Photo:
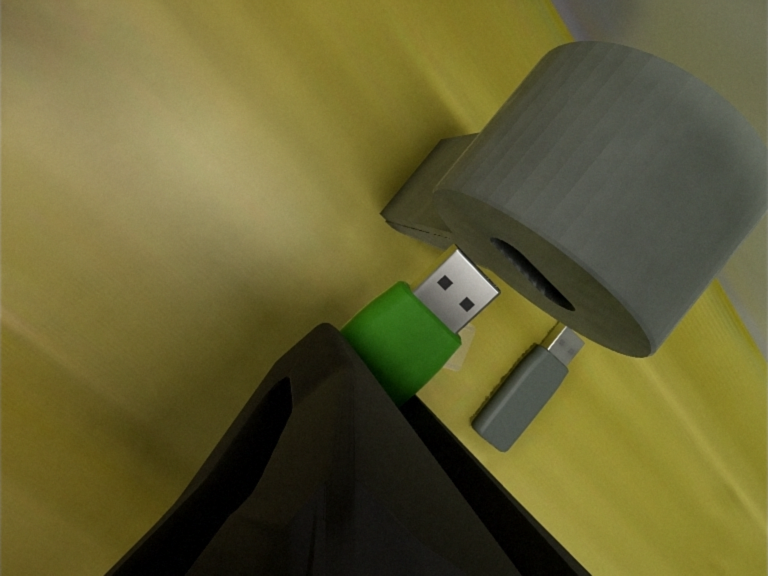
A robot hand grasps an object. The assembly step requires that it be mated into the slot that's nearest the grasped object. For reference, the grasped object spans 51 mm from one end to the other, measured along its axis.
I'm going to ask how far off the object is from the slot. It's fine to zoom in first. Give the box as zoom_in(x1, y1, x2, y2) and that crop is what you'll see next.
zoom_in(330, 120, 680, 470)
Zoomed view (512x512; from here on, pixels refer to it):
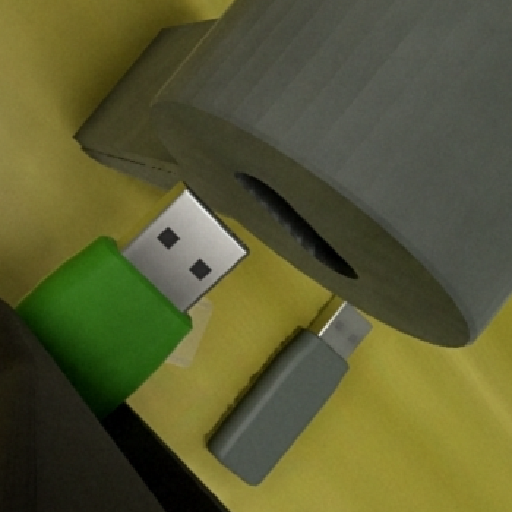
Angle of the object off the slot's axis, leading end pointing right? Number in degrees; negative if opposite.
8.1
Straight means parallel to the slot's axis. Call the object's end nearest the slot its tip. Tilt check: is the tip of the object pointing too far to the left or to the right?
right
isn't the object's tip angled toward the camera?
yes
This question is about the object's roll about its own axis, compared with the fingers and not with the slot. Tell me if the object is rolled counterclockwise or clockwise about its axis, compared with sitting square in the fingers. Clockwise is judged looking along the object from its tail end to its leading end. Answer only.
Counterclockwise
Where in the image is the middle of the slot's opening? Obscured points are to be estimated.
[296, 226]
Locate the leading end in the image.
[217, 215]
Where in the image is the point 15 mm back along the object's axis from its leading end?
[130, 297]
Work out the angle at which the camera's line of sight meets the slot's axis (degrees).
77.6
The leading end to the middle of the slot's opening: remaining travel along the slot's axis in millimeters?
5.1 mm
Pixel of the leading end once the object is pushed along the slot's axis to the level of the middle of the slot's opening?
[242, 184]
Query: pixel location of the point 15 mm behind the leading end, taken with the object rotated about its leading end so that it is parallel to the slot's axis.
[140, 309]
